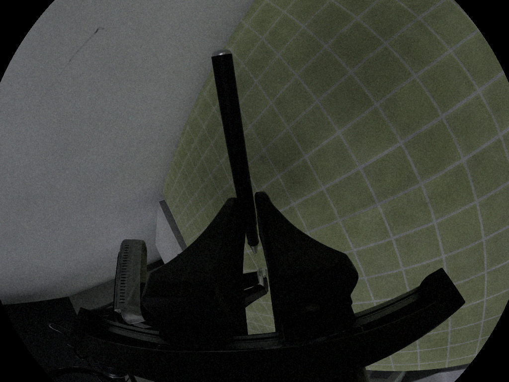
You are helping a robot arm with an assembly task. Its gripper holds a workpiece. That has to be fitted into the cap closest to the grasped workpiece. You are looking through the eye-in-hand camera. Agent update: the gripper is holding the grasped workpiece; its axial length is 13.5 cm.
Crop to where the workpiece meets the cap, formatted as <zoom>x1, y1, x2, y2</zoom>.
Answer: <zoom>210, 210, 310, 310</zoom>
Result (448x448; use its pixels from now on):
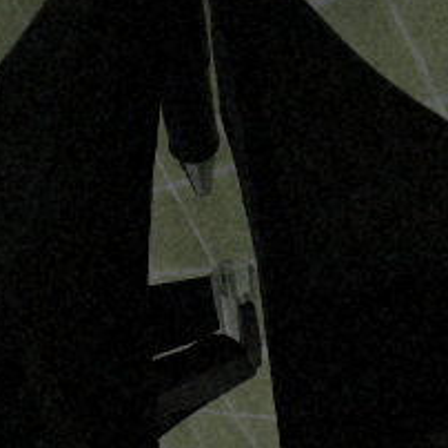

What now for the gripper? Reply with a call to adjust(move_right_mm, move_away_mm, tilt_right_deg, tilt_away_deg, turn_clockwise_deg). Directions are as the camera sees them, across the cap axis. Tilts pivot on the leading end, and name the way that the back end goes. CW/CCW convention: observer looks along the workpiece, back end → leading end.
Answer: adjust(3.2, -0.7, 0, 0, 0)

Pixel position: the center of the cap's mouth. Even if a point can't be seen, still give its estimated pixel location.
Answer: (233, 277)

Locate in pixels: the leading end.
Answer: (203, 189)

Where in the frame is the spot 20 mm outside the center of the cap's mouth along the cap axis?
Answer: (227, 235)

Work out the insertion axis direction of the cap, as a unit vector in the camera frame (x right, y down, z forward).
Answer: [0.09, 0.75, 0.65]

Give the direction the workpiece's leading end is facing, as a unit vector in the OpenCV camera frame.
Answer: [0.10, 0.75, 0.66]

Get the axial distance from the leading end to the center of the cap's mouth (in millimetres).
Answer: 37.6 mm

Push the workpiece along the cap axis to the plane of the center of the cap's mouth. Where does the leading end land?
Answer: (218, 277)

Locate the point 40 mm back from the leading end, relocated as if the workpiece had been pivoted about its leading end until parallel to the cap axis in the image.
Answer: (178, 45)
